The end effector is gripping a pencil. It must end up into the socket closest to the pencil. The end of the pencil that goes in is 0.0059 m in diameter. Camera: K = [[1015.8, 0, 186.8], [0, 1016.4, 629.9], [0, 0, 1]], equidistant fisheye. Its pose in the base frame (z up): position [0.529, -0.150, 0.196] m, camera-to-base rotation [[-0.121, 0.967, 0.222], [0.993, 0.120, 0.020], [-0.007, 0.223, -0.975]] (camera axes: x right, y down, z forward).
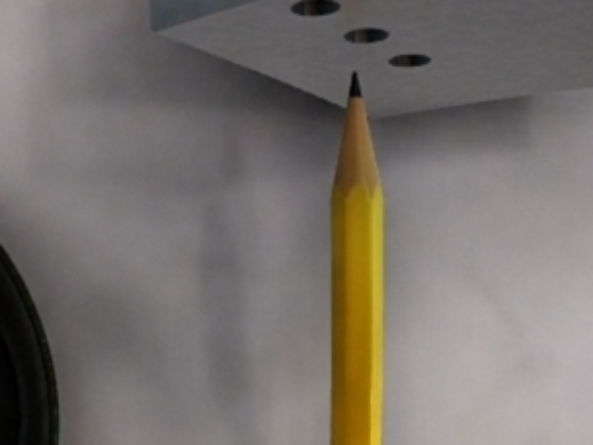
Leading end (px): (354, 70)
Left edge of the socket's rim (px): (343, 37)
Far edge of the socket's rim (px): (367, 43)
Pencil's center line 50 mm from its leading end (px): (355, 394)
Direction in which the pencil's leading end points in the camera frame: [-0.02, -0.94, -0.35]
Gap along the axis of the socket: 4.6 mm
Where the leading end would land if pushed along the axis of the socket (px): (352, 42)

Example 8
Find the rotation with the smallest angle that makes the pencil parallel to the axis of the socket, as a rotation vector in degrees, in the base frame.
[1, -8, 2]

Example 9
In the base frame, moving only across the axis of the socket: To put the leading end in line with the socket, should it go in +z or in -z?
+z

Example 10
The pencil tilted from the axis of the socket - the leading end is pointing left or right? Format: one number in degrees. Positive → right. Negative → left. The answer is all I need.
+4

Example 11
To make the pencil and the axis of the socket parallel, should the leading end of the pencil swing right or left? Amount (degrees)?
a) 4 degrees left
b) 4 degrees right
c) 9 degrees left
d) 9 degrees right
a

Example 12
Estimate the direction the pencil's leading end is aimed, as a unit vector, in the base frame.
[-0.98, -0.14, 0.13]

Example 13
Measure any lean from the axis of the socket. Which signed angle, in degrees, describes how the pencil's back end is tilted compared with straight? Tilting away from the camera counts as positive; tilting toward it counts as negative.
+7°

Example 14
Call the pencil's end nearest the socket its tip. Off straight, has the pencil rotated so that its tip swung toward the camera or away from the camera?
Toward the camera

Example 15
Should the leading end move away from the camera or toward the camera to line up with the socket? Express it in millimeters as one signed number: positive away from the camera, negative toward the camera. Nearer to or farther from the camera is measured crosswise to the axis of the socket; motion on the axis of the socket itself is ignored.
-2.8
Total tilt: 8 degrees
